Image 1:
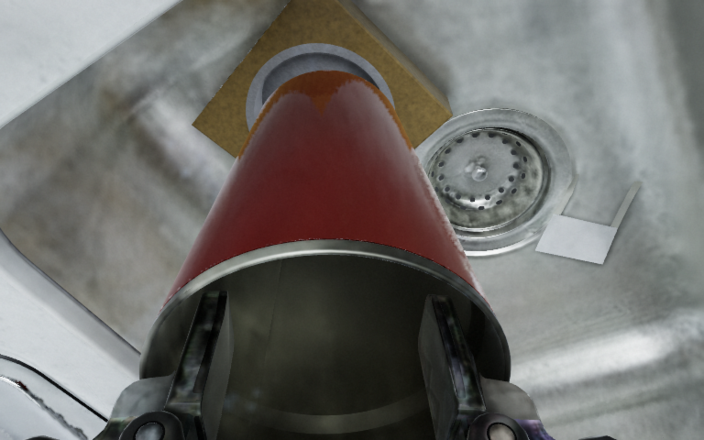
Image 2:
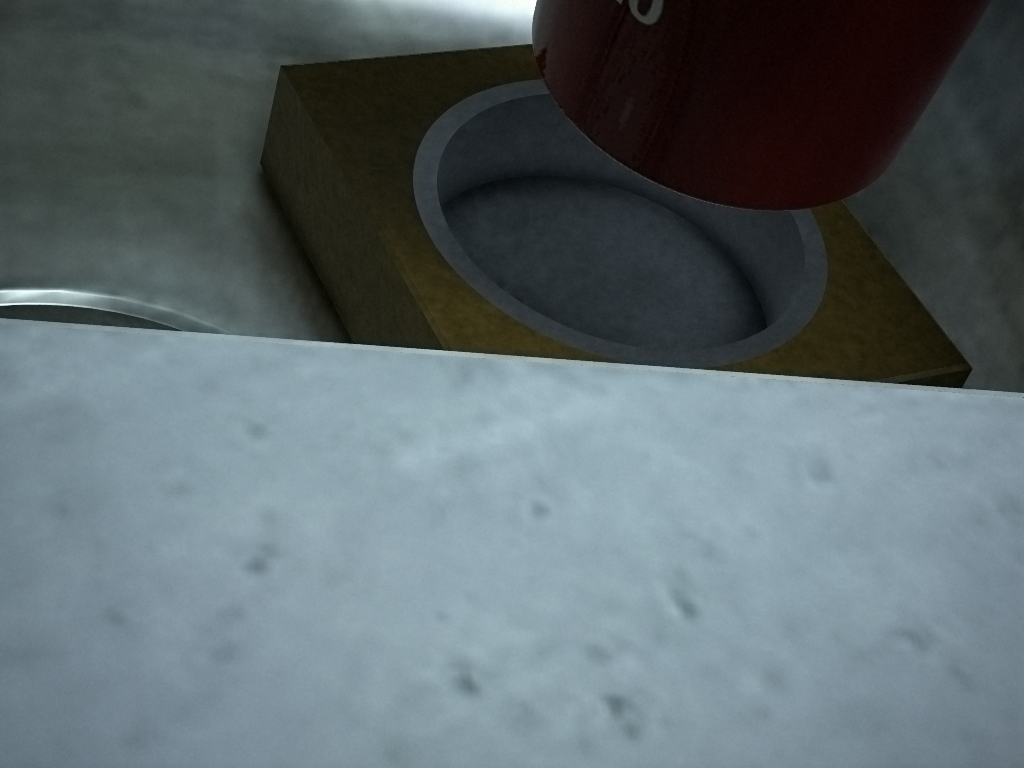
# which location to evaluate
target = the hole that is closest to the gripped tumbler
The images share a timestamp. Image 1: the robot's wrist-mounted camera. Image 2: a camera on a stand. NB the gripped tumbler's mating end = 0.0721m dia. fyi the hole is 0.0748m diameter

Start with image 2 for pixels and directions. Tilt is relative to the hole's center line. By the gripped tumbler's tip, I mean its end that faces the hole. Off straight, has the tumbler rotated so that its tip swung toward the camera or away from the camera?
Away from the camera
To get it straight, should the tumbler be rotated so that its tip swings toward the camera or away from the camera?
Toward the camera
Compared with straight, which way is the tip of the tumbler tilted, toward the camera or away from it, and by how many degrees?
Away from the camera, 4.9°
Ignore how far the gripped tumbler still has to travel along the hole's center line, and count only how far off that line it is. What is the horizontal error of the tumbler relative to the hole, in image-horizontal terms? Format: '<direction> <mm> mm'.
right 7.4 mm
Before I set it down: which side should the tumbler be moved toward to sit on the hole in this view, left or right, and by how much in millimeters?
Left, 7.4 millimeters
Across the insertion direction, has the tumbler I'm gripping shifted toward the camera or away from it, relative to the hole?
It has shifted toward the camera.
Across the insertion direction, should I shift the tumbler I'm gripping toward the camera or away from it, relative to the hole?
I should shift it away from the camera.
